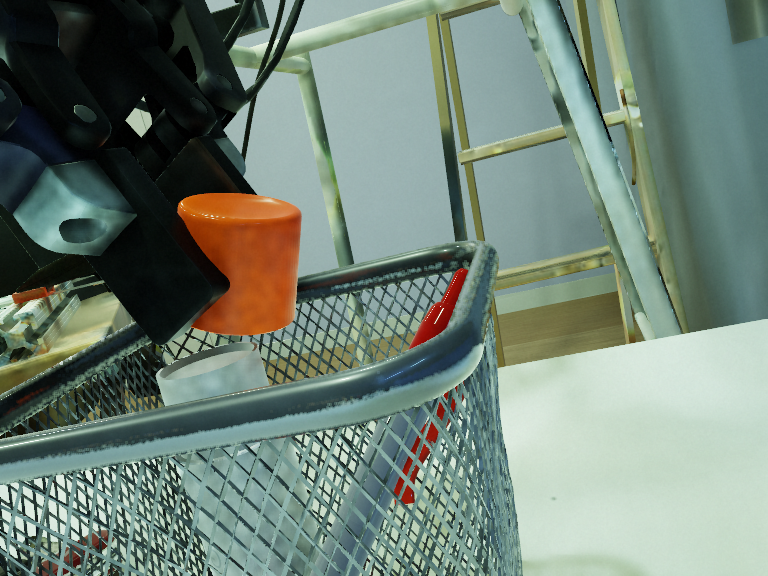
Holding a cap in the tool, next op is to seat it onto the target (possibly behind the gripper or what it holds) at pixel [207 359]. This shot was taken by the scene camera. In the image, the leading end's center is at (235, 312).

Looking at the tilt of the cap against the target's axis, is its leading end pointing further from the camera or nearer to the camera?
further
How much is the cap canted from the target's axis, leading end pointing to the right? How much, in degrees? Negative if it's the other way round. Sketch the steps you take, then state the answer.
Leading end at (235, 312)
20 mm back along its center line: (239, 228)
If it were straight, that would be at (210, 228)
The difference has a component of 27.6 px to the right
At about 4.56 px/mm, that's 27.6 / 4.56 = 6.1 mm
Its back end leans asin(6.1 / 20) = 18° that way, so its leading end points to the left
=> -18
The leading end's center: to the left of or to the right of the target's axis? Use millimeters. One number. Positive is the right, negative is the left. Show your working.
Leading end at (235, 312), target at (207, 359)
Gap along the axis ≈ 8.4 mm
Pushed straight on, it lands at (245, 347)
Its miss has a component of 40.6 px to the right
Scale that way ≈ 4.46 px/mm
Offset = 40.6 / 4.46 = 9.1 mm
=> 9.1
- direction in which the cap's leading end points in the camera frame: [-0.11, 0.94, 0.32]
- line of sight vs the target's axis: 78°
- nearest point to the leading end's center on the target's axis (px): (196, 324)
